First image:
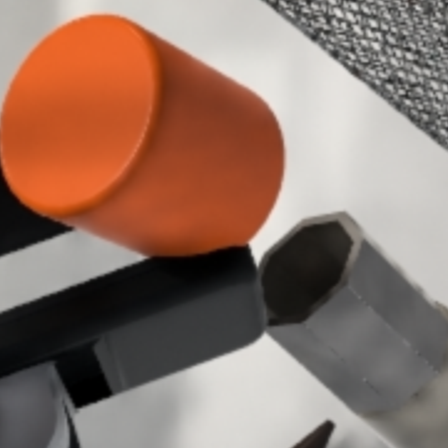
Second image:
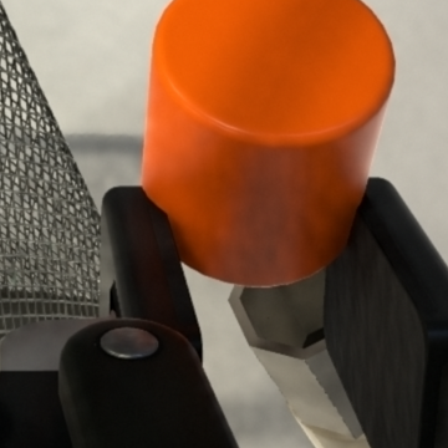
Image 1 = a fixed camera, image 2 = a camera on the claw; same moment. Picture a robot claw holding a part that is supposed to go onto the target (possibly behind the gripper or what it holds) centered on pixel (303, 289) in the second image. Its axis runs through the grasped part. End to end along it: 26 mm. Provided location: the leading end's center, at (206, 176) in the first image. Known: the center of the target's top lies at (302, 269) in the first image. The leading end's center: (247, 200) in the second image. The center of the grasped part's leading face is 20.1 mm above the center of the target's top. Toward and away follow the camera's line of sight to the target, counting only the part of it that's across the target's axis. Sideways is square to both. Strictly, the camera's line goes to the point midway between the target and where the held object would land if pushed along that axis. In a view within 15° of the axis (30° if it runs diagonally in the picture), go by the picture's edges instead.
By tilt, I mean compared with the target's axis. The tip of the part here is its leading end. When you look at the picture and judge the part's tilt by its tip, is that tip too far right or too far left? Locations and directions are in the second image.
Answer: The tip is too far left.
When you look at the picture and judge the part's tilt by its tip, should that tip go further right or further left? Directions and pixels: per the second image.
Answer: The tip should go further right.
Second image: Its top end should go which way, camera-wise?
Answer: Away from the camera.
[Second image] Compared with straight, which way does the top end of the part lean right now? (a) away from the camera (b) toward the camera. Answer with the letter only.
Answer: b
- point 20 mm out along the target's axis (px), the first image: (207, 177)
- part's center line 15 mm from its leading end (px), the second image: (261, 117)
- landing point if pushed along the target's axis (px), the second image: (302, 289)
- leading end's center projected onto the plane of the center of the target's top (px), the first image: (302, 269)
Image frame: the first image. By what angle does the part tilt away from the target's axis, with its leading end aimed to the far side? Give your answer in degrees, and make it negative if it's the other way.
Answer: +23
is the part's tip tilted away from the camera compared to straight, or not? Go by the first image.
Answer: yes
